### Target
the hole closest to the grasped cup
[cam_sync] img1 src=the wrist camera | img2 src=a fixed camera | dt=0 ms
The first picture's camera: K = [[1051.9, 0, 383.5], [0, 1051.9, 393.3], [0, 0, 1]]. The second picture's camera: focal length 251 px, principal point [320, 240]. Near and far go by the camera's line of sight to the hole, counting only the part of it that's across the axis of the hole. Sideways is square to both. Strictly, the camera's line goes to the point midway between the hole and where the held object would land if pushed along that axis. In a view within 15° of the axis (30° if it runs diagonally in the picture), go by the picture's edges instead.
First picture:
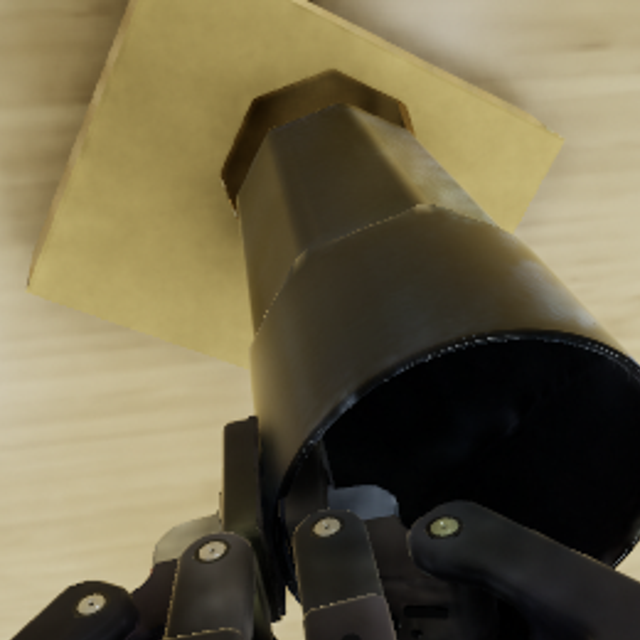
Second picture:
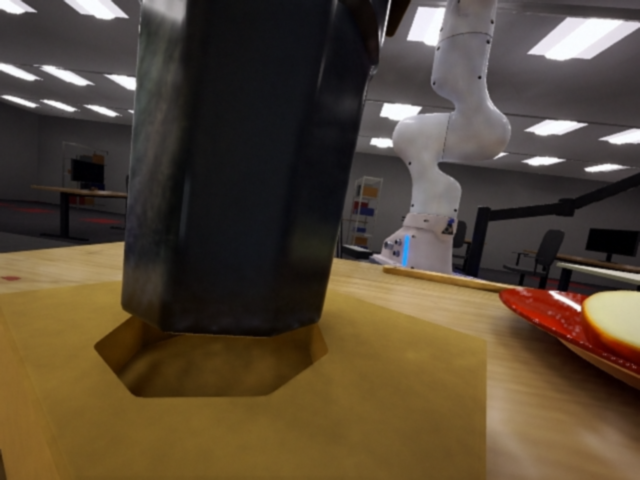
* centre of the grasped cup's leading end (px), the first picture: [333, 195]
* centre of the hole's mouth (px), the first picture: [326, 177]
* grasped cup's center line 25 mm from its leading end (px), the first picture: [353, 236]
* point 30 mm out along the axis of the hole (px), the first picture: [346, 211]
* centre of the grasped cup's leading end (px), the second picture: [232, 308]
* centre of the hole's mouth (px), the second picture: [229, 328]
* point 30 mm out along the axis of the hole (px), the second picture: [239, 226]
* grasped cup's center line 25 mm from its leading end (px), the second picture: [244, 227]
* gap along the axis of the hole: 4 mm
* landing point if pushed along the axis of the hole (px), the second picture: [231, 322]
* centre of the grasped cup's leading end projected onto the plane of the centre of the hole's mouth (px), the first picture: [330, 190]

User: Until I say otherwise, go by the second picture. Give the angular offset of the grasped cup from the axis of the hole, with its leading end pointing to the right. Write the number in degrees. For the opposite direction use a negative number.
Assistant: -2

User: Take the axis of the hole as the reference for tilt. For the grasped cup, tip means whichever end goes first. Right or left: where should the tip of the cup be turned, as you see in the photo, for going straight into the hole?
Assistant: right

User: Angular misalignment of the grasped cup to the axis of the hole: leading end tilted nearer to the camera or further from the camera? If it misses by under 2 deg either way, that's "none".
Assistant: nearer

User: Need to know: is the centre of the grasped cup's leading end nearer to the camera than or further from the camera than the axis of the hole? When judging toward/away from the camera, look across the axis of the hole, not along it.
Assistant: further

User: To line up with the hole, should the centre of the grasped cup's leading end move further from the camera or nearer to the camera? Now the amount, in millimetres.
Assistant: 4 mm nearer
